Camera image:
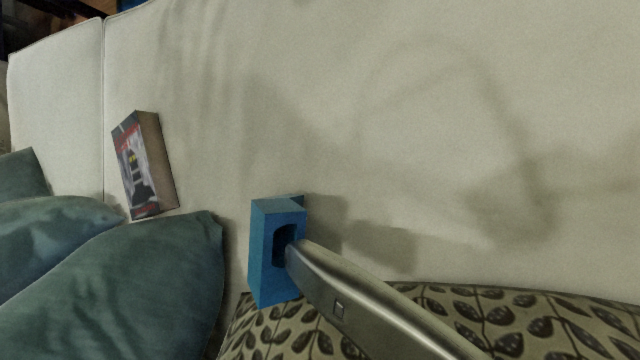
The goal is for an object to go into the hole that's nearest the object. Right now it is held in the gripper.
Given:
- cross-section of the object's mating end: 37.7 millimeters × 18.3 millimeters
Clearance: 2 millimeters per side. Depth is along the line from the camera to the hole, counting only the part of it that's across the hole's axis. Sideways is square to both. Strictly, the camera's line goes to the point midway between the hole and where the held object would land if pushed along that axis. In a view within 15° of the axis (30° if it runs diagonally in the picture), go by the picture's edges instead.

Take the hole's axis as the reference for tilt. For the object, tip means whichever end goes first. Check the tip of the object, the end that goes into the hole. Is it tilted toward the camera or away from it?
Toward the camera
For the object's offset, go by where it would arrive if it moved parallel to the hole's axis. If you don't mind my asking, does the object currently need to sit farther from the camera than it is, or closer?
closer
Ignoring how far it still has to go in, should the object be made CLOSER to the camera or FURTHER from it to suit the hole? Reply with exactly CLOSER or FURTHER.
CLOSER
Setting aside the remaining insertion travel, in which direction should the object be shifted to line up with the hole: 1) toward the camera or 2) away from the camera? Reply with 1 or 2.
1
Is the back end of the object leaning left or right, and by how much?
Right, 7°
